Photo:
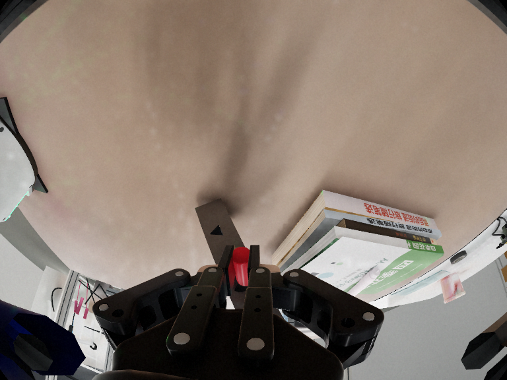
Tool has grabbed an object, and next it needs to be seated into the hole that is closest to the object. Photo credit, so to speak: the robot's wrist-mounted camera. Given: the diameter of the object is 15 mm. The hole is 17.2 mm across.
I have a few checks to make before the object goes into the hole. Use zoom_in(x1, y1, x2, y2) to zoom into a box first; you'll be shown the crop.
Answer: zoom_in(200, 220, 300, 320)
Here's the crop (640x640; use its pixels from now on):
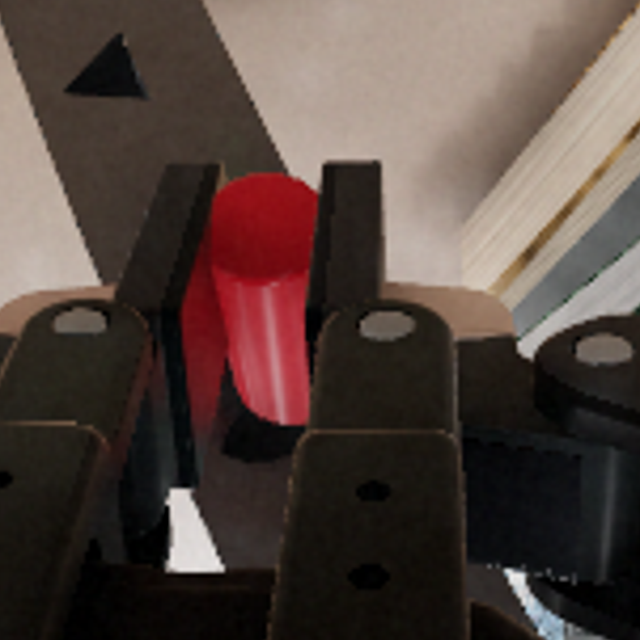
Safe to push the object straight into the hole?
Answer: No. Swing the object's back end 3.1 degrees left and 5.5 degrees to the near side, pivoting on its leading end. Shift the object 5.5 mm left. Then push it straight in.
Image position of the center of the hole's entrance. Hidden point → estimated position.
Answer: (259, 403)
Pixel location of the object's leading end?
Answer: (294, 379)
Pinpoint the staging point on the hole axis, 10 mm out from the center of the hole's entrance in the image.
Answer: (249, 379)
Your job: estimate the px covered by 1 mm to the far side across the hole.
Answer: 6.8
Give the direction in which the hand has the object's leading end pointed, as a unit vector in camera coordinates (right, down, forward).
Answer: [0.05, 0.76, 0.65]
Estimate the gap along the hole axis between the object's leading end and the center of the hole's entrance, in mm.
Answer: 4.0 mm
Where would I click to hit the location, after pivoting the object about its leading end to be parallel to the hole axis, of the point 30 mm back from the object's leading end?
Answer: (267, 292)
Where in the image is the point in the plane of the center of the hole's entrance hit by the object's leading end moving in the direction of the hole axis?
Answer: (297, 388)
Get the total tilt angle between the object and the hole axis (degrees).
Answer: 6.3 degrees
